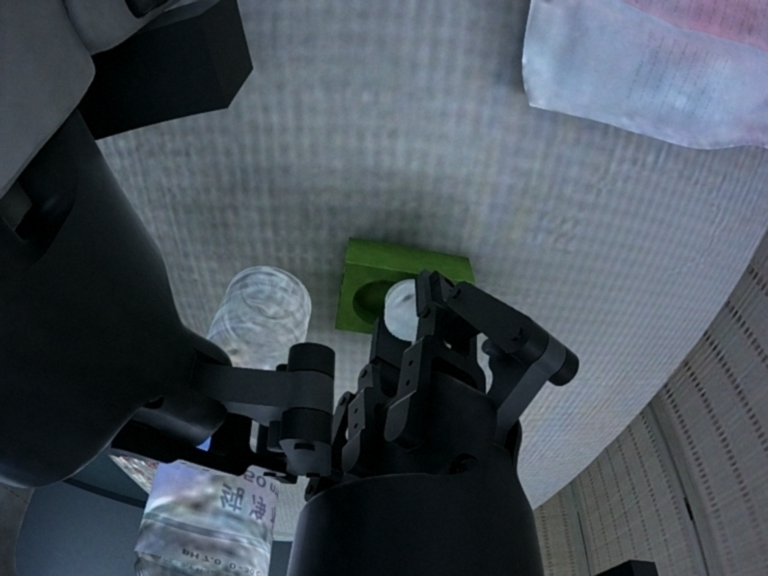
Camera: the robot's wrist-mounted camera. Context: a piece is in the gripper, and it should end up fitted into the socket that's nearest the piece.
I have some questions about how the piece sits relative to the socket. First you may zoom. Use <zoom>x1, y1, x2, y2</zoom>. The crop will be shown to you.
<zoom>310, 180, 510, 380</zoom>
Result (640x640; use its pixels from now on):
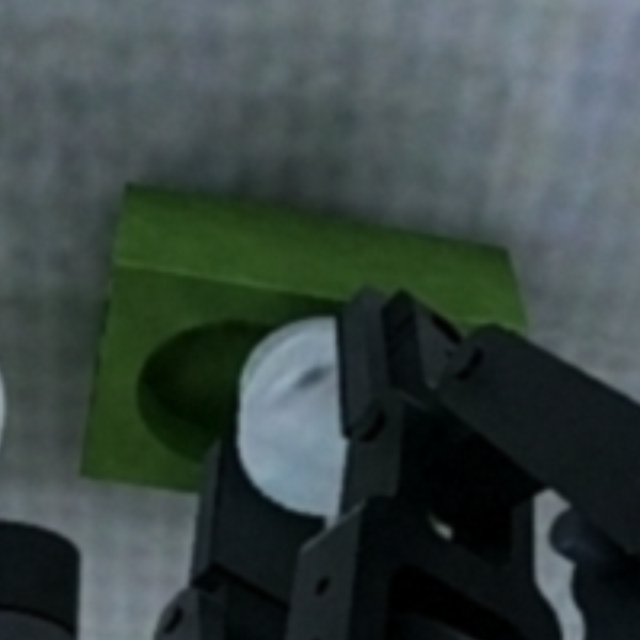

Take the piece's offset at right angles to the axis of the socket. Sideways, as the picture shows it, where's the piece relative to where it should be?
Too far right

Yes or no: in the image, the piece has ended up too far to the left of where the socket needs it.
No

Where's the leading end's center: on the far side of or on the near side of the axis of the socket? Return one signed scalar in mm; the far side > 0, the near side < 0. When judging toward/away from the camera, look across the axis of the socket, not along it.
-3.9

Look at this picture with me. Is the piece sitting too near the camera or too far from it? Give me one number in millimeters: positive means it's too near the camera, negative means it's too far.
+3.9 mm

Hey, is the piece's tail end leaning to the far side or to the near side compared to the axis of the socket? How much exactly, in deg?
9 degrees to the near side

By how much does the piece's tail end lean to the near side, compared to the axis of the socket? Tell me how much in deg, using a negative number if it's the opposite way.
9
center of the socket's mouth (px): [236, 399]
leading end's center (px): [328, 393]
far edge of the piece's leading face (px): [327, 464]
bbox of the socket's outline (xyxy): [136, 321, 337, 469]
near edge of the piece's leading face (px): [328, 316]
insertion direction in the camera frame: [0.01, -0.64, 0.76]
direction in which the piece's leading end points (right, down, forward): [0.04, -0.52, 0.85]
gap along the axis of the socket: 3.2 mm
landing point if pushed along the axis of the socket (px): [327, 380]
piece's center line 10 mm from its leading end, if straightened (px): [331, 433]
